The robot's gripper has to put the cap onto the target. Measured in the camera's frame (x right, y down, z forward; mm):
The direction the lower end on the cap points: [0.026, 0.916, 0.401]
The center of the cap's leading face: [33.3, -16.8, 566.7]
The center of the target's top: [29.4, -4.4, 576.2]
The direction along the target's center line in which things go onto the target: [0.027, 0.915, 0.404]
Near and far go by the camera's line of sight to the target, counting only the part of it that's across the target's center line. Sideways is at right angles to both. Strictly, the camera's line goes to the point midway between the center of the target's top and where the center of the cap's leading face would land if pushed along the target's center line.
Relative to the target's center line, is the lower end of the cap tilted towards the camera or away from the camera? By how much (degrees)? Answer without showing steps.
0 degrees
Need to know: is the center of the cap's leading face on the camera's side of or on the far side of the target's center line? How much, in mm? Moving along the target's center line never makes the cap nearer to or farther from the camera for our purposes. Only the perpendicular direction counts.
3.5 mm to the camera's side
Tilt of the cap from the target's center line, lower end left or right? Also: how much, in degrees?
0 degrees
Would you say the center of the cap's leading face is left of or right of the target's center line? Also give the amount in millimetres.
4.5 mm right
